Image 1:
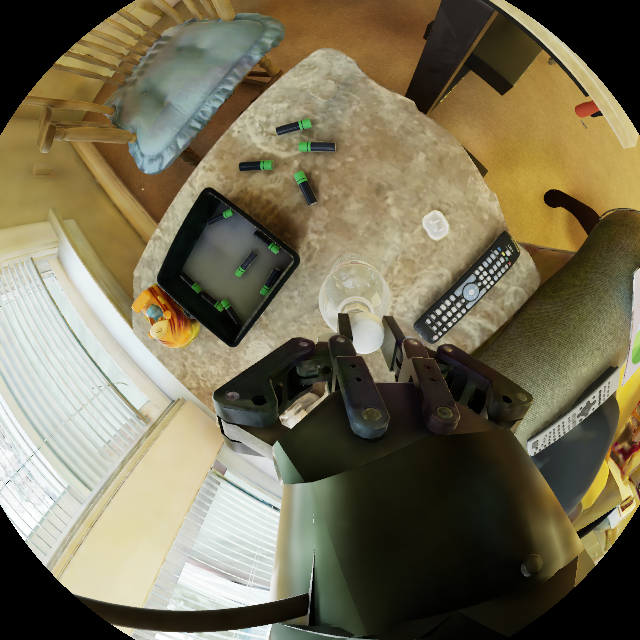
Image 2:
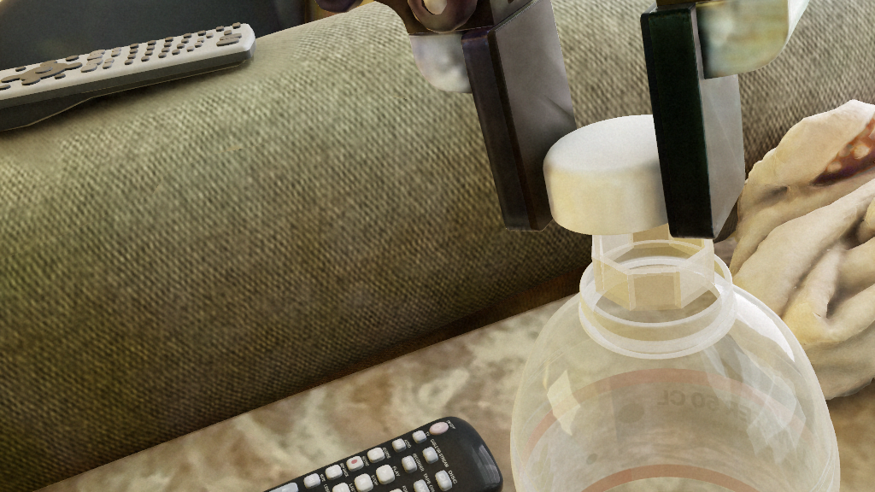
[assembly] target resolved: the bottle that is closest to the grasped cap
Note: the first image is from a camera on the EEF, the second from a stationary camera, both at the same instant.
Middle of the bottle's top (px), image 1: [356, 321]
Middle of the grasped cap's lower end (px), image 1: [363, 330]
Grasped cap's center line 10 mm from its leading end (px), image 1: [365, 336]
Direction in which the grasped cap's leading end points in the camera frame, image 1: [0.02, -0.39, 0.92]
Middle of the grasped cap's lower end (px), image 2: [626, 198]
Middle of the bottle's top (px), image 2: [650, 239]
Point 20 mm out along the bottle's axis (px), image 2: [643, 135]
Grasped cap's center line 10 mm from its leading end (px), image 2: [617, 146]
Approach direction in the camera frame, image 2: [0.20, 0.82, 0.53]
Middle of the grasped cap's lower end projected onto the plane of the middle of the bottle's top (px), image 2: [628, 222]
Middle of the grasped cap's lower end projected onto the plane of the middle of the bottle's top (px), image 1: [363, 327]

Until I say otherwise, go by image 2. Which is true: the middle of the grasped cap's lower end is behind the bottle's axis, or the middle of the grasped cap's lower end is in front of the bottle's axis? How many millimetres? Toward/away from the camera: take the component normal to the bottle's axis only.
Behind, 6 mm

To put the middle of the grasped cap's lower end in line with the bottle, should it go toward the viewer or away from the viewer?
Toward

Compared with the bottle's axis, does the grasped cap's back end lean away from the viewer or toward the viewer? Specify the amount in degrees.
Away, 5°

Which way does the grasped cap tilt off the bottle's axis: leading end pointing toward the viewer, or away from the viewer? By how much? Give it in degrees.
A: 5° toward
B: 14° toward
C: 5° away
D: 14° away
A

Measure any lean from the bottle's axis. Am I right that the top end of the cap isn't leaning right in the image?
Yes

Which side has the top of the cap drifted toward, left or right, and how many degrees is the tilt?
Left, 4°

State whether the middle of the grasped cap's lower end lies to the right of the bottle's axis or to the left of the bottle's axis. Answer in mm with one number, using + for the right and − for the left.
-4

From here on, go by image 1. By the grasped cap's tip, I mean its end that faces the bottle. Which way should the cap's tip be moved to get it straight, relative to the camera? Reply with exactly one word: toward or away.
away

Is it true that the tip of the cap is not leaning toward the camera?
No
